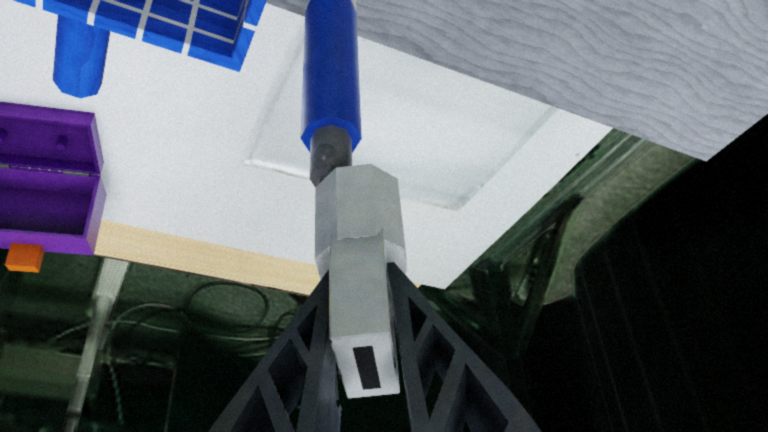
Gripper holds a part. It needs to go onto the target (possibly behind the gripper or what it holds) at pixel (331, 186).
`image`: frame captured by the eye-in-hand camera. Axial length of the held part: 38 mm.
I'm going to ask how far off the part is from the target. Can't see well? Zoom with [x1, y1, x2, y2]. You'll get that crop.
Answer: [230, 130, 480, 380]
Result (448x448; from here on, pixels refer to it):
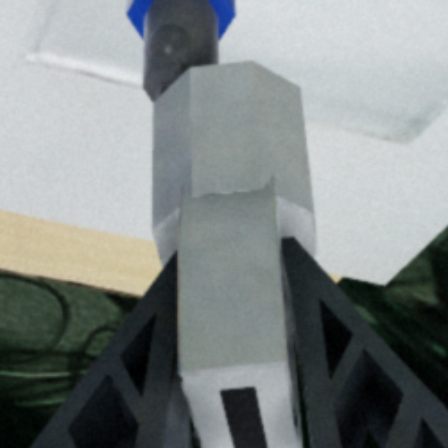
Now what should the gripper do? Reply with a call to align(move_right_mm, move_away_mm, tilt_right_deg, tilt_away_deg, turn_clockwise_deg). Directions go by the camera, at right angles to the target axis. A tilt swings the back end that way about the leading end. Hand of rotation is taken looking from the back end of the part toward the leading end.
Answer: align(-5.4, 0.4, -1, 5, 0)
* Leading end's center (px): (230, 114)
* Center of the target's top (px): (181, 101)
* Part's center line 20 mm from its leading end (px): (237, 261)
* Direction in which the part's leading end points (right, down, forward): [-0.06, -0.75, 0.66]
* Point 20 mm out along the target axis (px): (181, 254)
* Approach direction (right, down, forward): [-0.05, -0.80, 0.60]
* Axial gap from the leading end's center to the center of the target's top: 2.2 mm
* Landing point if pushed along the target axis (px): (229, 98)
